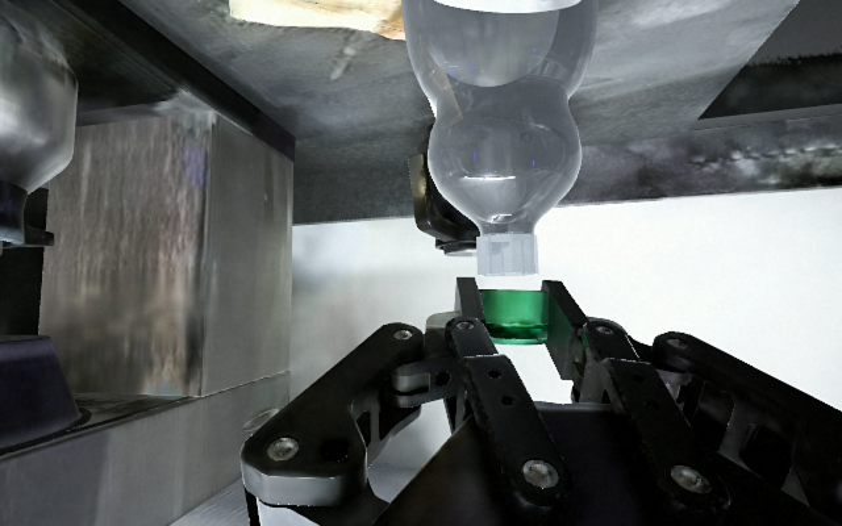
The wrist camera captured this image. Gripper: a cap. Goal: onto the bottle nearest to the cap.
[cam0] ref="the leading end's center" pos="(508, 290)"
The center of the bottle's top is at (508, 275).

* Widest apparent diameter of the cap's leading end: 79 px
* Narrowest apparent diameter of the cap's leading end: 2 px
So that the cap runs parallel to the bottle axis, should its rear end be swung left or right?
Right
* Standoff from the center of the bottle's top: 6.5 mm
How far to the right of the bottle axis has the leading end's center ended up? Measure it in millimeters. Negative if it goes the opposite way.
0.1
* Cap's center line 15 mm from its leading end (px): (508, 328)
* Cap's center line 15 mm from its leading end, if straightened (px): (509, 328)
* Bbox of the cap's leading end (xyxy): [469, 288, 548, 291]
